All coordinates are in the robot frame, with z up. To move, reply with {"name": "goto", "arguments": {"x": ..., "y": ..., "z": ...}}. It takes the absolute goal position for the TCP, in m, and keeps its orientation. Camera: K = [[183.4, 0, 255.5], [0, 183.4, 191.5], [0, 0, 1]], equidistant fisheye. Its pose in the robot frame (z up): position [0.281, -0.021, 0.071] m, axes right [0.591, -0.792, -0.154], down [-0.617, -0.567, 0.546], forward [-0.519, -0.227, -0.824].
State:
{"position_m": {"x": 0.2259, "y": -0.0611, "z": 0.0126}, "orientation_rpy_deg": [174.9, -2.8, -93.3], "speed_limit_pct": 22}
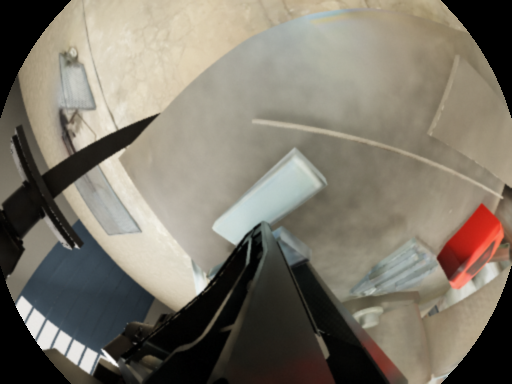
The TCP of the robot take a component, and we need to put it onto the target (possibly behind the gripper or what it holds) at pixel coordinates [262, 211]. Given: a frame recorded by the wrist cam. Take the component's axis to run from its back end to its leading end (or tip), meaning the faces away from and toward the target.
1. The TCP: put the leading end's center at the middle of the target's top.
{"name": "goto", "arguments": {"x": 0.2498, "y": -0.0478, "z": 0.0028}}
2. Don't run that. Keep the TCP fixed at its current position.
{"name": "goto", "arguments": {"x": 0.2259, "y": -0.0611, "z": 0.0126}}
